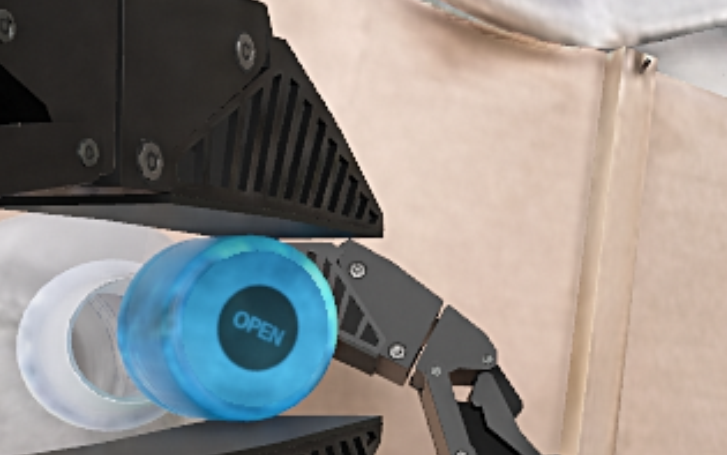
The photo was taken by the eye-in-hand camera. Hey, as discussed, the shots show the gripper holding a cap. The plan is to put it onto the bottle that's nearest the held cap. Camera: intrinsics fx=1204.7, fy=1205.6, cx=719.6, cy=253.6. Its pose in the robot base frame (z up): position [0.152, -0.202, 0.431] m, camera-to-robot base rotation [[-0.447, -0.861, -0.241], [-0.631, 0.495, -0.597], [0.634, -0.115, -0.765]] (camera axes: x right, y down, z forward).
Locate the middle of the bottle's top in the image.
(135, 339)
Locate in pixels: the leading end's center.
(208, 327)
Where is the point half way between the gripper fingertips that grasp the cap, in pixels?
(306, 326)
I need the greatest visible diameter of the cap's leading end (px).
182 px
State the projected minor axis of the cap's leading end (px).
174 px
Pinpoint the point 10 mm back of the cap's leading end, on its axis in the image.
(237, 327)
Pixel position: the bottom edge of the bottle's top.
(130, 408)
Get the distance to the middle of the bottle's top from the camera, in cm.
24.9 cm
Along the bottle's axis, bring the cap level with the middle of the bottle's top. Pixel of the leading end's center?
(164, 337)
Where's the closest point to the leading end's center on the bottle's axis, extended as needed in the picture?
(177, 330)
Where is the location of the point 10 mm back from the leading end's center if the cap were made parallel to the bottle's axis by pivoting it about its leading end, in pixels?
(227, 323)
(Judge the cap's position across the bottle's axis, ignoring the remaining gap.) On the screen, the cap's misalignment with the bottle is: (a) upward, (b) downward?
(a) upward
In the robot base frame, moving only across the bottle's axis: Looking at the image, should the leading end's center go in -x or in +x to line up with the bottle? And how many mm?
+x, 2.3 mm
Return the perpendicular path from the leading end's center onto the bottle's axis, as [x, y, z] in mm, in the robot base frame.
[2.3, 4.5, 0.0]
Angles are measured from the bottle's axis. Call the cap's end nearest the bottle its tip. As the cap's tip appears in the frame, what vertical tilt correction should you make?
Tip tilted down
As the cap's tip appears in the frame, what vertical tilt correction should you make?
Tip tilted down
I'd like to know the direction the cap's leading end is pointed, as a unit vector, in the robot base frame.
[0.15, 0.11, -0.98]
